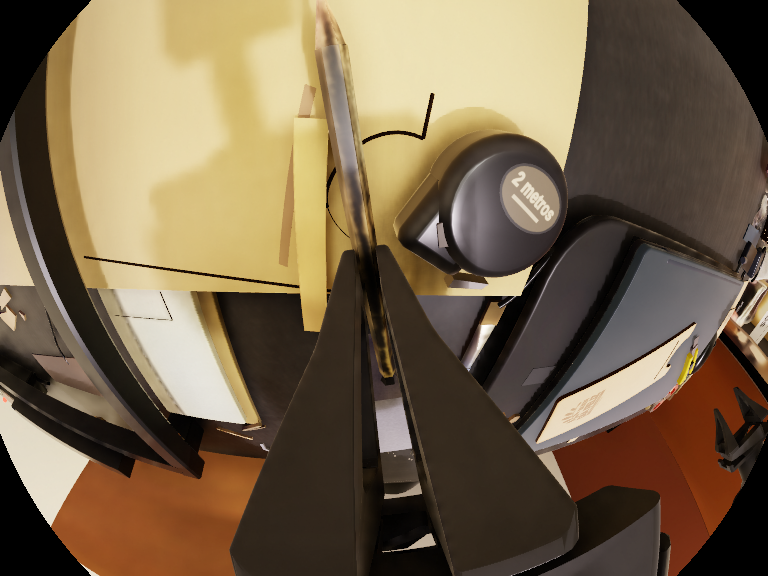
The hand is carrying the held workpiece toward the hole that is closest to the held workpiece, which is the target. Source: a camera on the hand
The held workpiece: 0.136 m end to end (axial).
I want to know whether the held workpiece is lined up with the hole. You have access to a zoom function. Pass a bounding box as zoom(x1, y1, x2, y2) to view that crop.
zoom(350, 320, 450, 420)
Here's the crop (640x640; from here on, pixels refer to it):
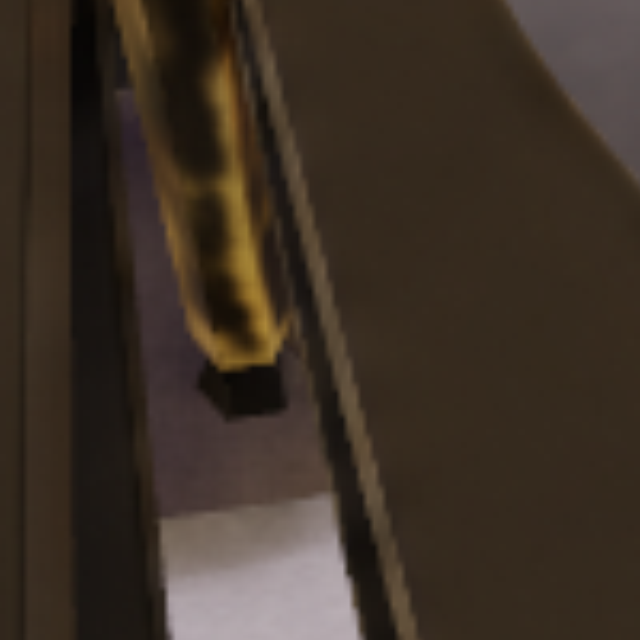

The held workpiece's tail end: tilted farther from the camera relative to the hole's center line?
no

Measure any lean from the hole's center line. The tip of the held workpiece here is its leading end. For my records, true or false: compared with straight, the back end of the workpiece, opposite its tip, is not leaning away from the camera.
True

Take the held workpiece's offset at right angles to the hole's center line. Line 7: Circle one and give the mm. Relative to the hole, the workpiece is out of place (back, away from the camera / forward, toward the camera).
Back, away from the camera, 1.6 mm

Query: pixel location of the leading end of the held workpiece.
(241,329)

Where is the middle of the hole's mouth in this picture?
(250,376)

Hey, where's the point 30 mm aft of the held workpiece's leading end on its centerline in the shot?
(191,66)

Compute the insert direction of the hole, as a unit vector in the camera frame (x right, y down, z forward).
[0.12, 0.81, 0.57]

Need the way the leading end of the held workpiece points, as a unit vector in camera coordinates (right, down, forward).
[0.11, 0.74, 0.67]

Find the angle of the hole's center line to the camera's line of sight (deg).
37°

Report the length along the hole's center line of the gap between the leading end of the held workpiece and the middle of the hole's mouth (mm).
3.6 mm

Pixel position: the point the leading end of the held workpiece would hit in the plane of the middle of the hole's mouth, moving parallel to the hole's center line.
(247,358)

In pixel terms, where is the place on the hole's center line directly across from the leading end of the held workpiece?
(244,346)

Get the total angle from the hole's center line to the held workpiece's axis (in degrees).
7°

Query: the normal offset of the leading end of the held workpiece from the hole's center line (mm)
1.6 mm
